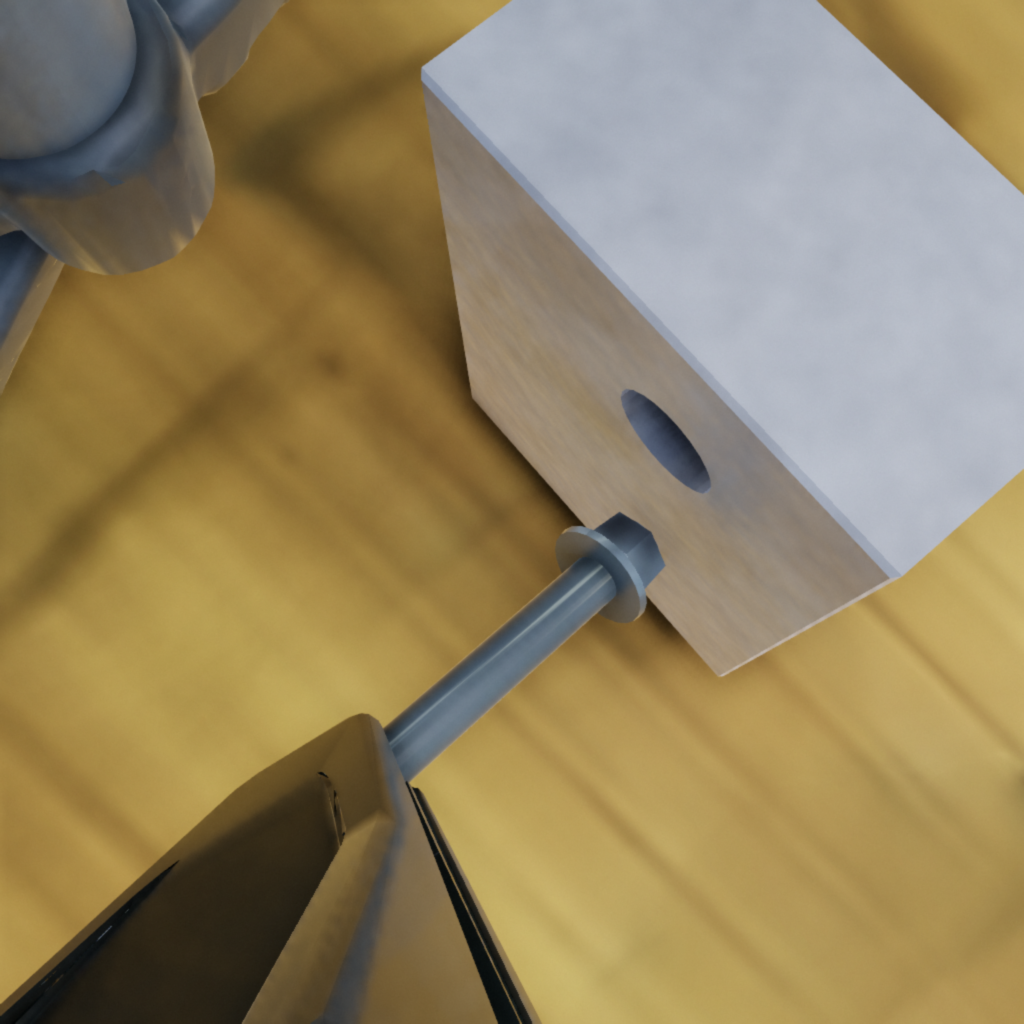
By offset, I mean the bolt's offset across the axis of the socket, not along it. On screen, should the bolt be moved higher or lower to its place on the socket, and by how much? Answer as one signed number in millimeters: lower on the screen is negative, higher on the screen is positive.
+5.4 mm
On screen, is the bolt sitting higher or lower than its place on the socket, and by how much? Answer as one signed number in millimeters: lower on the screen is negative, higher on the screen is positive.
-5.4 mm
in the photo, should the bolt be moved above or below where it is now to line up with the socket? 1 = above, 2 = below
1
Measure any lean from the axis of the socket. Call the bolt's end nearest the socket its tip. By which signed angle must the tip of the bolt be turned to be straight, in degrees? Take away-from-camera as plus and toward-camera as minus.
-20°
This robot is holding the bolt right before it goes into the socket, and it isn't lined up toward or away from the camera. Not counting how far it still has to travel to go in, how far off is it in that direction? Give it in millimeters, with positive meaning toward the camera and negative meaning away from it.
-8.5 mm
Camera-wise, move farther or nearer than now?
Nearer
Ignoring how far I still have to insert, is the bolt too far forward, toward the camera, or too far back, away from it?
It's too far back.
